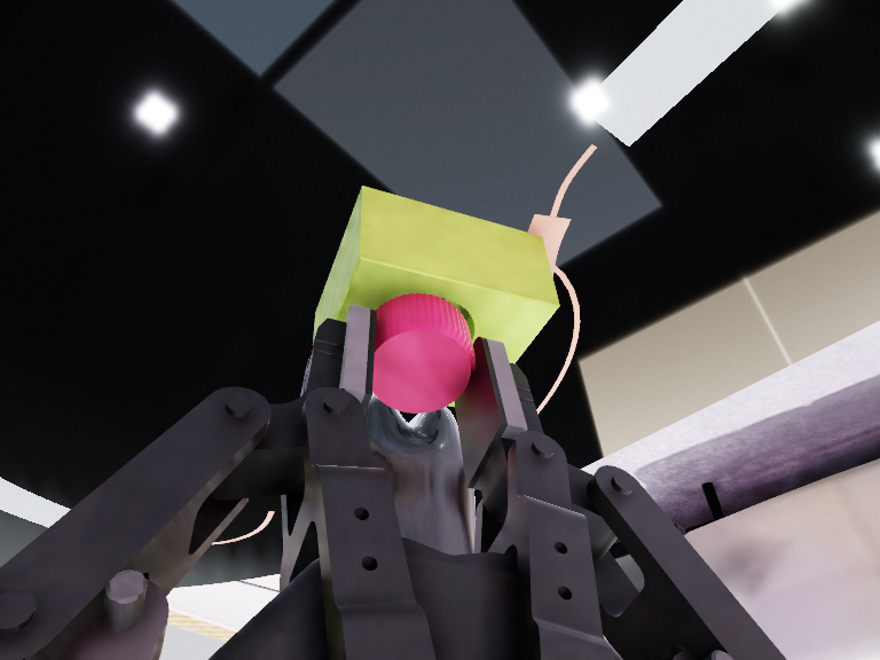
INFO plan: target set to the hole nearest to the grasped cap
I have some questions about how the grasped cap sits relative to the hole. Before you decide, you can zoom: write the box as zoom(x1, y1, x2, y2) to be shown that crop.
zoom(290, 230, 540, 480)
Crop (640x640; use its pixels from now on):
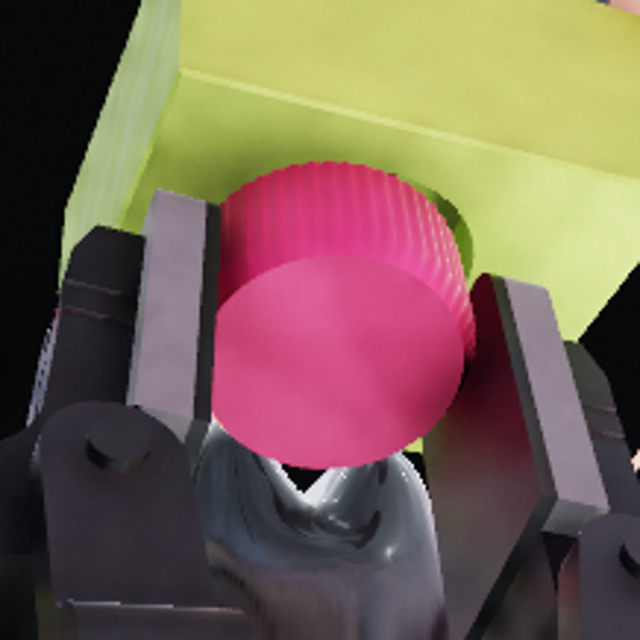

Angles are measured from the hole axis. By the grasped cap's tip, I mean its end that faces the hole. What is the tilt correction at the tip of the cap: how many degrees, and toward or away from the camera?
16.7° toward the camera

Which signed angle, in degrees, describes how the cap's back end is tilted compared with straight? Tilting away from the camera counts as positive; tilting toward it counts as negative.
-16.7°

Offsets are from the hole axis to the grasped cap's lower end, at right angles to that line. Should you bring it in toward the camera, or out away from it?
Out away from it

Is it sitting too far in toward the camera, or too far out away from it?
Too far in toward the camera

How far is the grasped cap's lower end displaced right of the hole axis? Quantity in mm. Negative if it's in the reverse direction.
-2

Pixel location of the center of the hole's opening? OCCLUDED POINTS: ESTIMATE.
(337, 262)

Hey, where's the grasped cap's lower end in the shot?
(324, 280)

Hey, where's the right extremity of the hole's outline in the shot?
(474, 256)

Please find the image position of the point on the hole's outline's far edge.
(341, 346)

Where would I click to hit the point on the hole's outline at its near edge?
(332, 167)

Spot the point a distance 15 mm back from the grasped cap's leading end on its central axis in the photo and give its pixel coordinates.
(331, 361)

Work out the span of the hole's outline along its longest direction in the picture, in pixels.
275 px

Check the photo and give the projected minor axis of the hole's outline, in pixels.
177 px

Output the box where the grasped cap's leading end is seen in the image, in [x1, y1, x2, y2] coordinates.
[186, 160, 459, 390]

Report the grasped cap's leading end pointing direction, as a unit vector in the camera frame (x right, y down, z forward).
[-0.09, -0.54, 0.84]

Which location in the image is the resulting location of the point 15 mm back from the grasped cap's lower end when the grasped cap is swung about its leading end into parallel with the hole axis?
(329, 391)

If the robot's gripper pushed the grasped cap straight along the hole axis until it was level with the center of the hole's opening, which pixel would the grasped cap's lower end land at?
(321, 236)
